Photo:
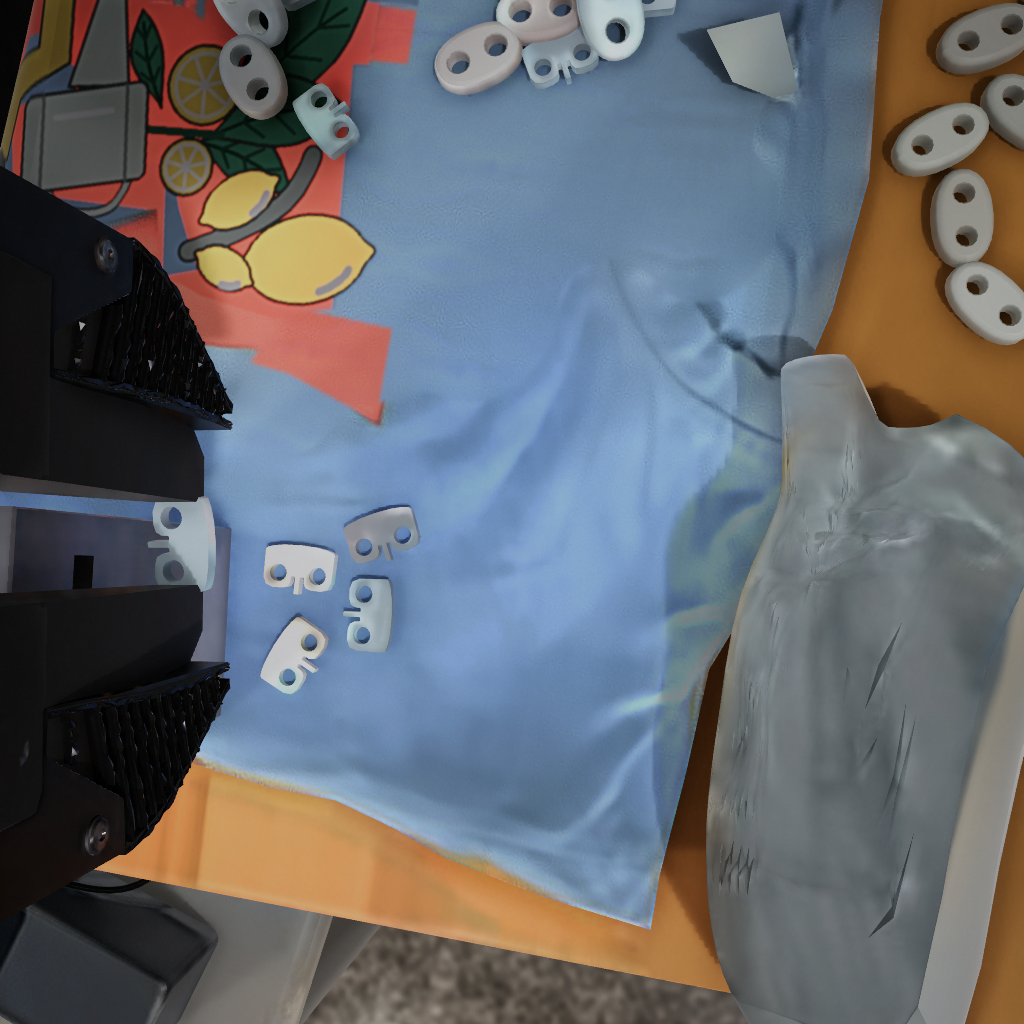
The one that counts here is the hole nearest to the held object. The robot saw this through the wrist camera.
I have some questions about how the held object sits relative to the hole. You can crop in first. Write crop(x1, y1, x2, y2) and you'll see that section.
crop(0, 360, 480, 840)
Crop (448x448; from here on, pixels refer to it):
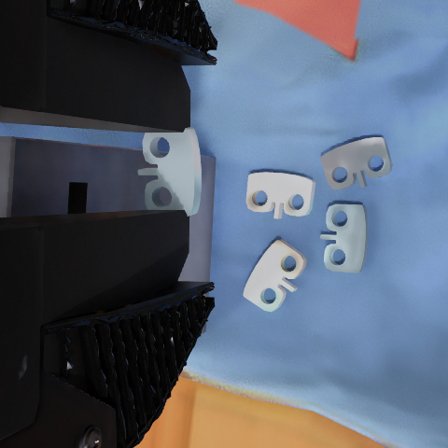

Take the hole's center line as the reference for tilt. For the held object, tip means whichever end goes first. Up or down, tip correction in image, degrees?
Up 2°

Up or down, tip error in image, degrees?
Down 2°

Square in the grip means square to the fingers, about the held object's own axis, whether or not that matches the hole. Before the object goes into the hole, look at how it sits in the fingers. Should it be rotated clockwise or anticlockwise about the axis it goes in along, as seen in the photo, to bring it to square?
It should be rotated clockwise.

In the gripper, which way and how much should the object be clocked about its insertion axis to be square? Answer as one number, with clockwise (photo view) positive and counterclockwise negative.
7°

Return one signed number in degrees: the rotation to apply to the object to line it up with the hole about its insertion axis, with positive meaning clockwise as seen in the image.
8

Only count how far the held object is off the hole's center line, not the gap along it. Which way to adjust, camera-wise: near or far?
Near.
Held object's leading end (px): (141, 171)
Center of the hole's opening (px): (75, 235)
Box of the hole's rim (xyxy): [63, 182, 87, 289]
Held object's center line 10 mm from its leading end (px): (187, 171)
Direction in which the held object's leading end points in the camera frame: [-0.99, 0.00, 0.16]
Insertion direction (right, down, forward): [-0.99, -0.03, 0.14]
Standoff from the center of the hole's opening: 11.8 mm
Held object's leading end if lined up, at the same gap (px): (129, 237)
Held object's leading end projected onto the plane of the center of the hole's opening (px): (88, 169)
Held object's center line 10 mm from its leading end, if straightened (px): (187, 173)
